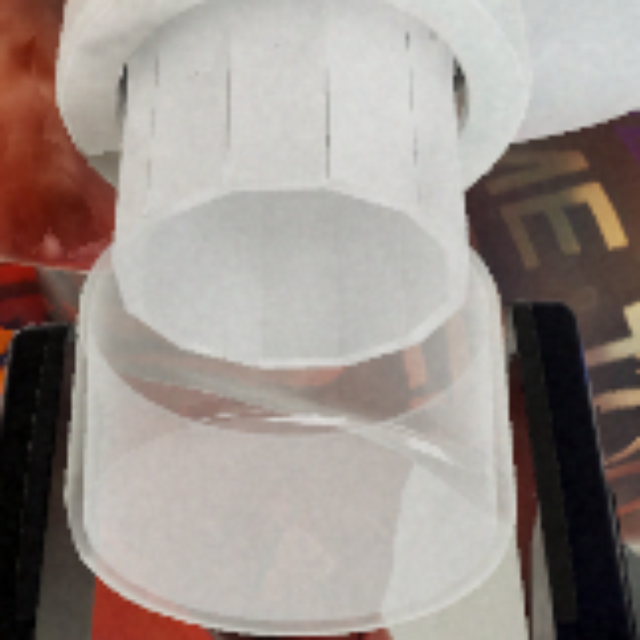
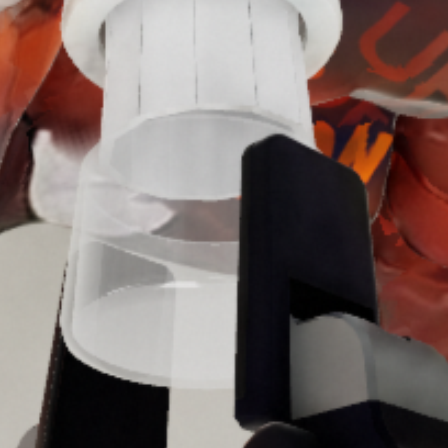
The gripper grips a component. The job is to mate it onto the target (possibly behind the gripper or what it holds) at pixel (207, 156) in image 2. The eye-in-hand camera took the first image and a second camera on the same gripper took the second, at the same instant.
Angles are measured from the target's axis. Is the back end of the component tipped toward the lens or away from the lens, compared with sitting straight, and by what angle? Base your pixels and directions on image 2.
Toward the lens, 4.9°

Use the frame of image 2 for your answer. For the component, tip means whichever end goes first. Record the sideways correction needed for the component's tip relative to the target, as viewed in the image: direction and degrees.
Left, 3.7°

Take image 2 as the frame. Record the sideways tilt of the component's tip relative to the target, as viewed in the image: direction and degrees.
Right, 3.7°

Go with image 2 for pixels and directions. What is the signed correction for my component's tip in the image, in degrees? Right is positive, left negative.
-3.7°
